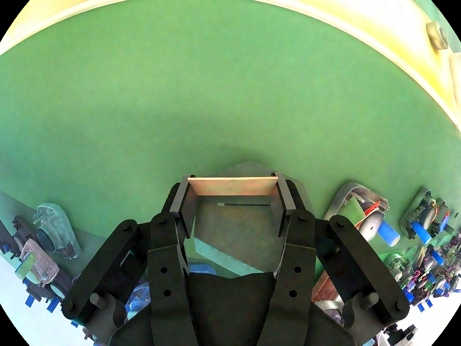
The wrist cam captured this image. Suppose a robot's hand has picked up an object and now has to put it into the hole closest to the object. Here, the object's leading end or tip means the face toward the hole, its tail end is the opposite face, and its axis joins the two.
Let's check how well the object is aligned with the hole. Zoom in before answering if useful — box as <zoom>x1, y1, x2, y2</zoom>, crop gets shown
<zoom>150, 80, 360, 290</zoom>
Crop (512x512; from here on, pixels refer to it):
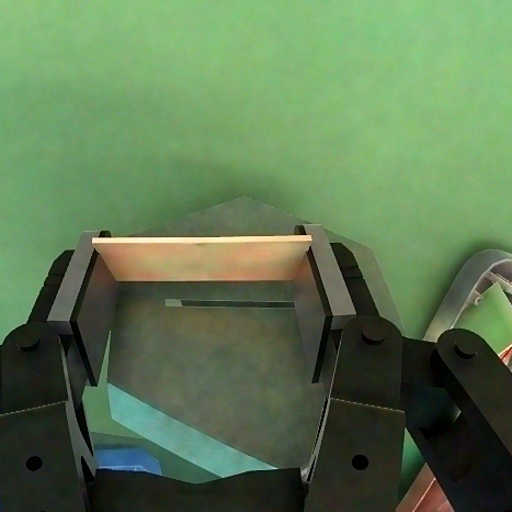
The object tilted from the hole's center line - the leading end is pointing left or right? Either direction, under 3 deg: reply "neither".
Right
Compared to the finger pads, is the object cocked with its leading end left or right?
Right
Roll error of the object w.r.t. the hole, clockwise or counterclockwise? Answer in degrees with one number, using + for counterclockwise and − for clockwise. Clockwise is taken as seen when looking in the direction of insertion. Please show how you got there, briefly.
Across its leading end, its midline runs from (114, 279) to (295, 277)
Matched to the hole, that would run from (114, 284) to (294, 272)
So it's rolled about 4° clockwise
Final answer: -4
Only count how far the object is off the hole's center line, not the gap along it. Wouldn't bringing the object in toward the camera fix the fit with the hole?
No
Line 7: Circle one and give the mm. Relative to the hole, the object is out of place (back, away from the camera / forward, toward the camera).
Forward, toward the camera, 7.0 mm
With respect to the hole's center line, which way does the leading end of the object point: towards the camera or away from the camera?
Away
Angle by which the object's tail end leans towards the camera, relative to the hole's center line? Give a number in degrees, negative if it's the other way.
23
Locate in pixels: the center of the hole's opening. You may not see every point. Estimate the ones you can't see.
(266, 304)
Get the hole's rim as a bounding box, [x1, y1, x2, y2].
[180, 299, 345, 307]
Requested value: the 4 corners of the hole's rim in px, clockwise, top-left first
(180, 299), (343, 301), (345, 307), (181, 306)
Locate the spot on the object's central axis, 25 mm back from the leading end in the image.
(196, 241)
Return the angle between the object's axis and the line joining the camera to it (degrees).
21 deg
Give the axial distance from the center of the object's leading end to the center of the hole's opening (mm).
11.7 mm
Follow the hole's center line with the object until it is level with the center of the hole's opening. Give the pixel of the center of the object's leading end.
(198, 304)
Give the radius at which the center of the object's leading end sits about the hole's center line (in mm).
21.0 mm
